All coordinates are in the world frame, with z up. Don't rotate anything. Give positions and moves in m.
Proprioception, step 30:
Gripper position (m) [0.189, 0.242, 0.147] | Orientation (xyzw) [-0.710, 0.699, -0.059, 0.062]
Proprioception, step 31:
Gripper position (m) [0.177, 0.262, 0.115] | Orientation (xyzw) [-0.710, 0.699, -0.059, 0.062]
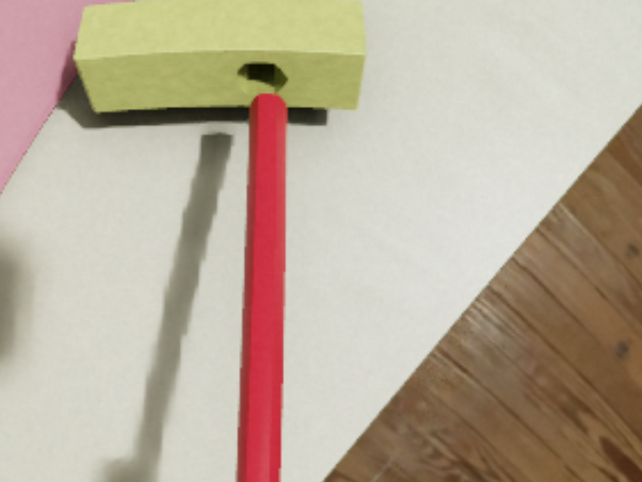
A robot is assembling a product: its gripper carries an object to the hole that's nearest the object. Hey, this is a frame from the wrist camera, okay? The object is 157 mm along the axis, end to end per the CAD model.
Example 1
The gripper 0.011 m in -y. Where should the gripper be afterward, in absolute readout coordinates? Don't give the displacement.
[0.177, 0.251, 0.115]
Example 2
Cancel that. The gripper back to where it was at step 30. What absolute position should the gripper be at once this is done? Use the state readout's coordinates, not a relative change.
[0.189, 0.242, 0.147]
